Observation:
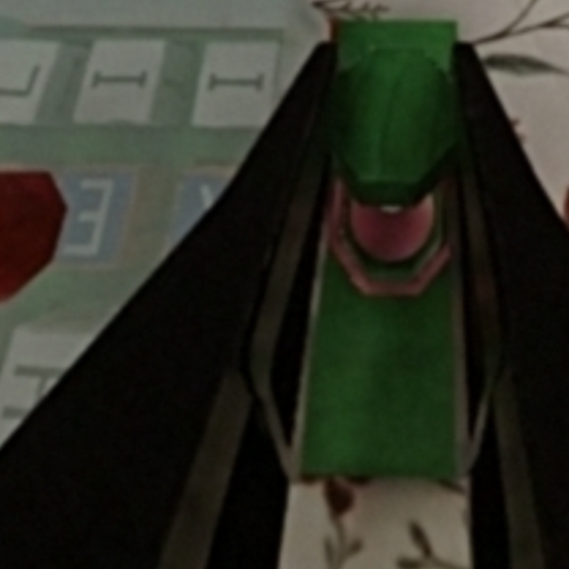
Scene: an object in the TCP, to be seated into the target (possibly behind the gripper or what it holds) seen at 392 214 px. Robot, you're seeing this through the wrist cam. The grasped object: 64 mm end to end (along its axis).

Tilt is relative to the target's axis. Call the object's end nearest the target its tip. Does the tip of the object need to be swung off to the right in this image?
Yes.
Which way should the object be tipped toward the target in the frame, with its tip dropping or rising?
rising
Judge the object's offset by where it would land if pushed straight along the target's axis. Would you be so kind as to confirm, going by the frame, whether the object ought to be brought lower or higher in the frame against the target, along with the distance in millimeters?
Higher, 1.9 mm
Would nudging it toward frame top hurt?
No
